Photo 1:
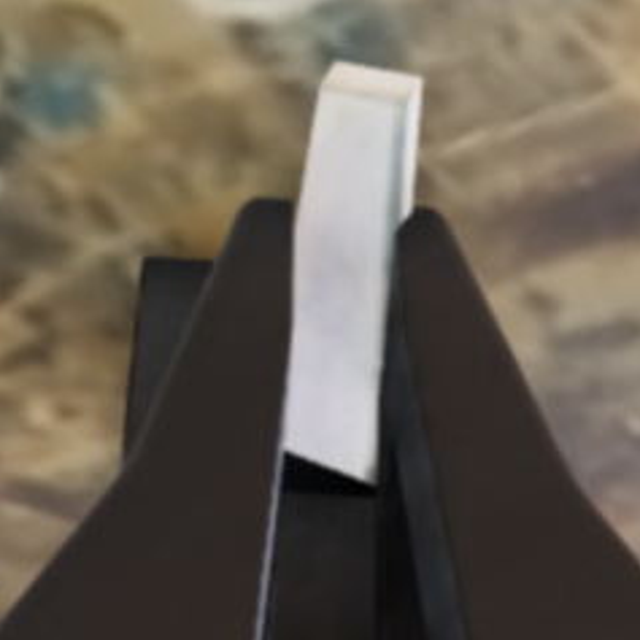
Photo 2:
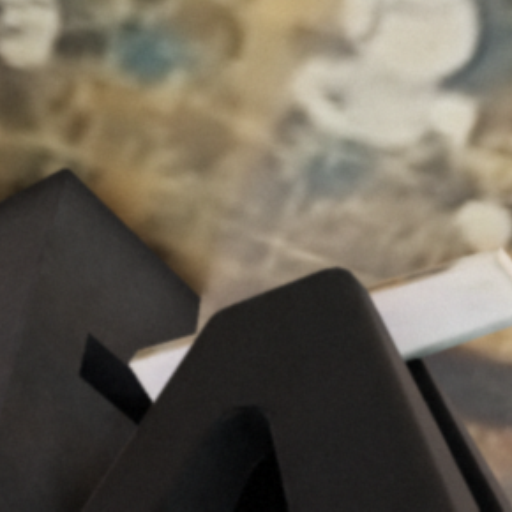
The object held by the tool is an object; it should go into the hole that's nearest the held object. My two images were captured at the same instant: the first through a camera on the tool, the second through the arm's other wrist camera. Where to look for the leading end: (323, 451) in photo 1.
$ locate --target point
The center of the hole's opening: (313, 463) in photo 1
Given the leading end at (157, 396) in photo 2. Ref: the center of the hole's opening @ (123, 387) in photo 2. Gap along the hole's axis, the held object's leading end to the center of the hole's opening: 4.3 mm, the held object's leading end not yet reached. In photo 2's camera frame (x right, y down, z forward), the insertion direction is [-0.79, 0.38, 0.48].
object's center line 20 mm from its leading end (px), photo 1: (346, 265)
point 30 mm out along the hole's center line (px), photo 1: (340, 169)
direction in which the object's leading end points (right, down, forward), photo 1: [-0.06, 0.78, 0.62]
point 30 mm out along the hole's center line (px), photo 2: (387, 285)
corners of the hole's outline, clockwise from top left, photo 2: (88, 332), (163, 398), (157, 442), (78, 375)
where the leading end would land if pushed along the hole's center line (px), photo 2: (122, 409)
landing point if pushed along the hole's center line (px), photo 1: (320, 490)

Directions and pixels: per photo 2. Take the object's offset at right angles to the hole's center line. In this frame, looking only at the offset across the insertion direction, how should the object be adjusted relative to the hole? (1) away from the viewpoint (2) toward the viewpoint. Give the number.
1

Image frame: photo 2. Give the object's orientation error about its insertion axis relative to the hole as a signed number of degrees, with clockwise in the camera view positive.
23°

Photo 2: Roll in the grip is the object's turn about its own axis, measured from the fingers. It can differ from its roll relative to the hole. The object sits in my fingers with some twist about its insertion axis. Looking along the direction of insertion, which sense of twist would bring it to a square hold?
Counterclockwise

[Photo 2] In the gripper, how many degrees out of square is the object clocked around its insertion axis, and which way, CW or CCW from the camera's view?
23° CW

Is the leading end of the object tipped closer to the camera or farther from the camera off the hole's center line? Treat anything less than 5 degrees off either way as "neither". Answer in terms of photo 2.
neither

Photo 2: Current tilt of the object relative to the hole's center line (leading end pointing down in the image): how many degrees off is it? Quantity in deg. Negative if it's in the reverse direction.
-2

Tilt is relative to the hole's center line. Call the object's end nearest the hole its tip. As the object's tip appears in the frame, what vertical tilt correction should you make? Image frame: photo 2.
Tip tilted down
